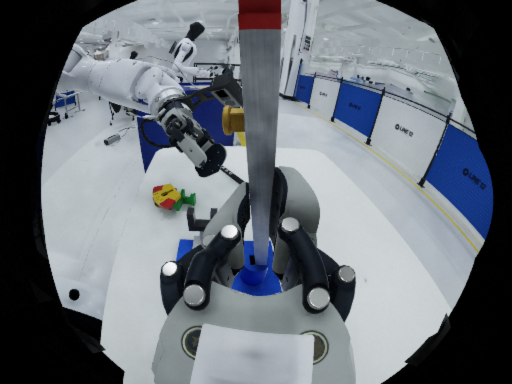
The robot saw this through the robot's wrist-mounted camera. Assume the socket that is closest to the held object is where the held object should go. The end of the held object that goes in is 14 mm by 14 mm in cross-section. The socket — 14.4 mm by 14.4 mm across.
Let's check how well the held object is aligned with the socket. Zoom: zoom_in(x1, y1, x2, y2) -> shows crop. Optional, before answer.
zoom_in(200, 210, 300, 310)
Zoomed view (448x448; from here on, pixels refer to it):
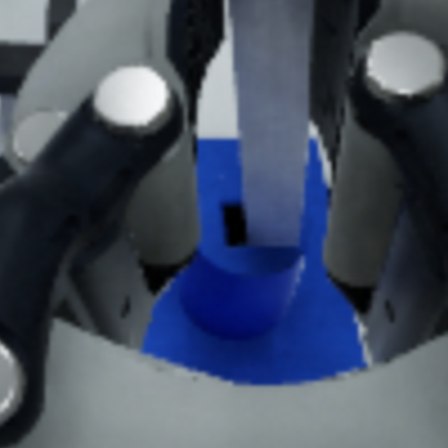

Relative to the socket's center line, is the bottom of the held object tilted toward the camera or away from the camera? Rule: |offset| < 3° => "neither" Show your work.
Bottom at (273, 223)
50 mm back along its center line: (274, 154)
If it were straight, that would be at (304, 105)
The difference has a component of 47.3 px toward the camera
At about 3.22 px/mm, that's 47.3 / 3.22 = 14.7 mm
Its tail end leans asin(14.7 / 50) = 17° that way, so its bottom points away from the camera
=> Away

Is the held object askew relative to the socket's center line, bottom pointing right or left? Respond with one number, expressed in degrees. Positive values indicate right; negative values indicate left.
+5
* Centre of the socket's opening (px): (250, 222)
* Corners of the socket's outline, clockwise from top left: (221, 201), (273, 200), (280, 243), (226, 245)
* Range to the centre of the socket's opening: 25.0 cm
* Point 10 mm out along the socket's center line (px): (254, 202)
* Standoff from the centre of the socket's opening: 4.4 mm
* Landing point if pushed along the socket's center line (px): (271, 231)
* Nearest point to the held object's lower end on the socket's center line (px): (252, 213)
